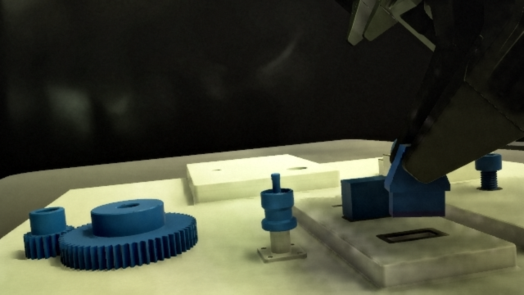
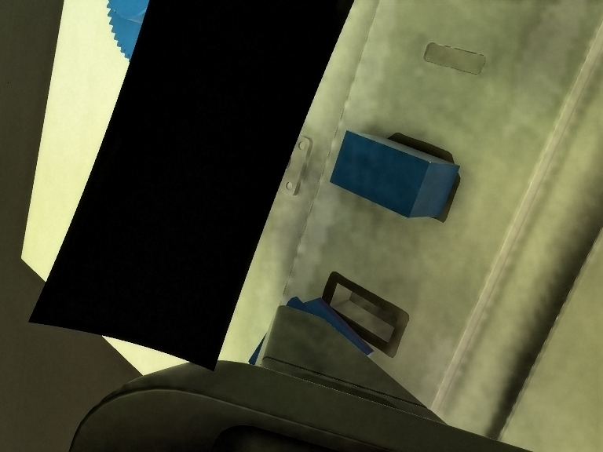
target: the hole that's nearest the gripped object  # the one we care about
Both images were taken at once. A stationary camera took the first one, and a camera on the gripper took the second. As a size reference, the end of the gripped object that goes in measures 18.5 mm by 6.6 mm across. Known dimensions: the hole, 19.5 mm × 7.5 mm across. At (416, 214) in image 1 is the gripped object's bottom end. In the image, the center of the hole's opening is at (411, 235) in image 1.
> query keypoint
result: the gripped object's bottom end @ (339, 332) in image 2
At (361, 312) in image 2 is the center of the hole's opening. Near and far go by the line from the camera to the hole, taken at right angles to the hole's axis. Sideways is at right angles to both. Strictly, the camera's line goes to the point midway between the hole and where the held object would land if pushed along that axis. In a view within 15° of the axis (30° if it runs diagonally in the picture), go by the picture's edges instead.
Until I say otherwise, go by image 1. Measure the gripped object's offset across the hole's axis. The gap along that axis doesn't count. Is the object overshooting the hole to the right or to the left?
right
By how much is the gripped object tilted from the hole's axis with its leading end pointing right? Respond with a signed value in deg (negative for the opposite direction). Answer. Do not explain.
-3
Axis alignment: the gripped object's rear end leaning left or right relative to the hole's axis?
right
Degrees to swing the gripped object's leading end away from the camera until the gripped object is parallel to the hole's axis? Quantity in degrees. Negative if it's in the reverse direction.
0
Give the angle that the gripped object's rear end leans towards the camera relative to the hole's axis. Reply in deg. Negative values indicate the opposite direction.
0
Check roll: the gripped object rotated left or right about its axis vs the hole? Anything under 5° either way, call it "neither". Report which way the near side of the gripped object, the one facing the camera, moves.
left
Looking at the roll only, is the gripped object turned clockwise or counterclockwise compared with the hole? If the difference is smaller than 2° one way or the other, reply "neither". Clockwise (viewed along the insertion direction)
clockwise
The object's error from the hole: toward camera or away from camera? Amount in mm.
Toward camera, 3.0 mm.
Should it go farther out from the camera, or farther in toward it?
Farther out from the camera, 3.0 mm.
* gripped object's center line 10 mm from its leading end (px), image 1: (416, 188)
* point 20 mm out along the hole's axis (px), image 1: (408, 182)
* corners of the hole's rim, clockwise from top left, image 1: (383, 236), (429, 229), (440, 234), (392, 241)
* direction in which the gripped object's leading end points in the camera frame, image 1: [0.04, 0.99, 0.09]
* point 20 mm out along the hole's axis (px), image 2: (315, 327)
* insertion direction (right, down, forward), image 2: [0.60, -0.04, 0.80]
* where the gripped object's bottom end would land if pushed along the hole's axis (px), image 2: (357, 325)
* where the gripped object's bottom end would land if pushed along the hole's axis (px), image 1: (417, 237)
